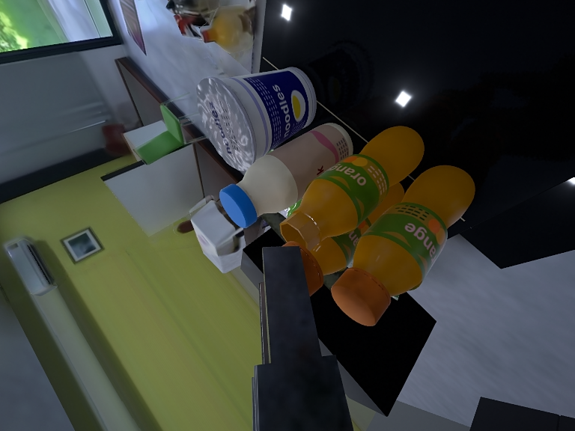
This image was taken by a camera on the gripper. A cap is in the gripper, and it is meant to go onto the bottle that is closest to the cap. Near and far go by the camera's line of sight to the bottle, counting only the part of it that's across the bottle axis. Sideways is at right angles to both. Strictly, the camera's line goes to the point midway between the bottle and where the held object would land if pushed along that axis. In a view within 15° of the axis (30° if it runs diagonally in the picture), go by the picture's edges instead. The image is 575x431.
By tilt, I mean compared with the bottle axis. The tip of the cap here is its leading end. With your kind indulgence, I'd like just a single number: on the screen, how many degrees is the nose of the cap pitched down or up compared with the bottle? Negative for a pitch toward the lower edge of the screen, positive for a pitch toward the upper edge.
-6°
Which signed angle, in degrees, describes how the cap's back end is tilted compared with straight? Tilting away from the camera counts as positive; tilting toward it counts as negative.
-4°
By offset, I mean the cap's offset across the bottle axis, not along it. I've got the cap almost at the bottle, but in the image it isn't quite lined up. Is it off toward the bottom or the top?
bottom
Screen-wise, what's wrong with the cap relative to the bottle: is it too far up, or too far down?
It's too far down on the screen.
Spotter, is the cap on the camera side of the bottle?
Yes
